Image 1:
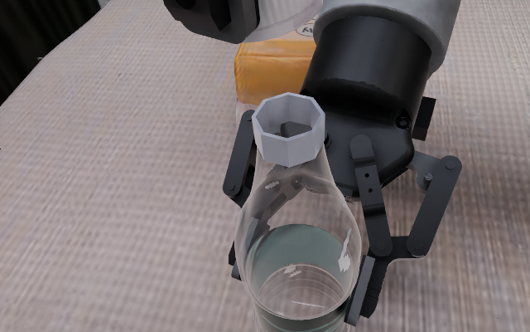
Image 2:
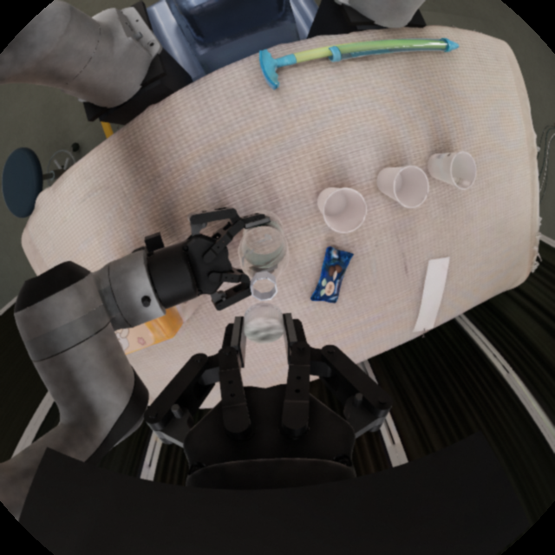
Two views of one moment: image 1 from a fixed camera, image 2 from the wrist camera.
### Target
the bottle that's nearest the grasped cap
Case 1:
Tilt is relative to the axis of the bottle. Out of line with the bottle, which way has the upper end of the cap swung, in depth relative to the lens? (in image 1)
Away from the lens
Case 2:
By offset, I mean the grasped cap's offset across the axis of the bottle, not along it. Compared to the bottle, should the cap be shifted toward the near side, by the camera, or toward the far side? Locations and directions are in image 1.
Toward the near side, 3 mm.
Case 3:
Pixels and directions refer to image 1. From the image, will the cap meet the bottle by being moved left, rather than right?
No
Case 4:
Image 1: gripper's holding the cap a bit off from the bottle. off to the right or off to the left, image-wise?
to the left
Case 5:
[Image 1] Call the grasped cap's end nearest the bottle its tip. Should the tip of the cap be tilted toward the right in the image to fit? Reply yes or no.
no
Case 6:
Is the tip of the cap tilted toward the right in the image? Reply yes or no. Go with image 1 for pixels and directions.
yes
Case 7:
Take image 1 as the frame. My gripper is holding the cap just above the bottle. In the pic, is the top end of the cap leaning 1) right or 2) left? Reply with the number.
2
